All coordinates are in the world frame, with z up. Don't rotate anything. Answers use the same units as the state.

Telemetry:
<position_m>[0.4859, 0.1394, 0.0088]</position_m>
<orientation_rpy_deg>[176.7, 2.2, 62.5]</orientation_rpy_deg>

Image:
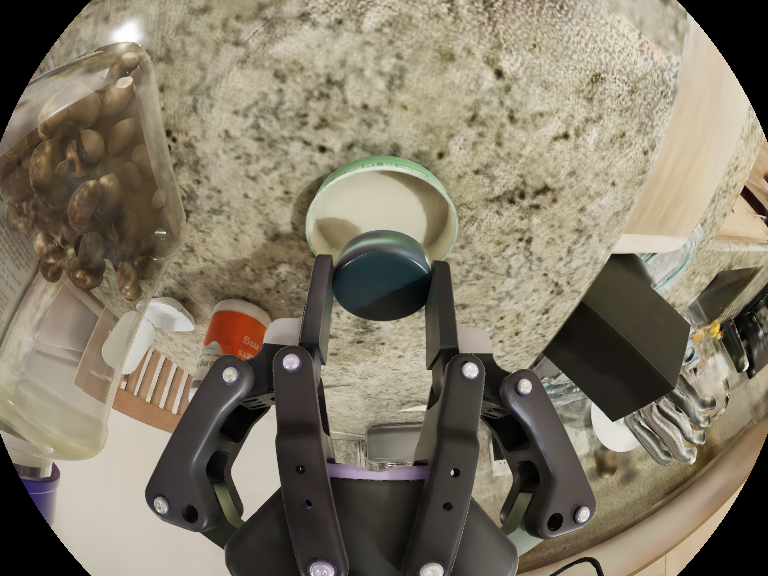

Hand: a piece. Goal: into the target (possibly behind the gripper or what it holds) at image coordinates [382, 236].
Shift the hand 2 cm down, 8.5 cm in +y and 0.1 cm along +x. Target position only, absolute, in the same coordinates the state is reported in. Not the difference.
[0.4869, 0.2244, -0.0112]
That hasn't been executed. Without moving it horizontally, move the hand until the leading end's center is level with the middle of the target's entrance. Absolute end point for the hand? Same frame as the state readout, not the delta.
[0.4859, 0.1394, -0.0121]
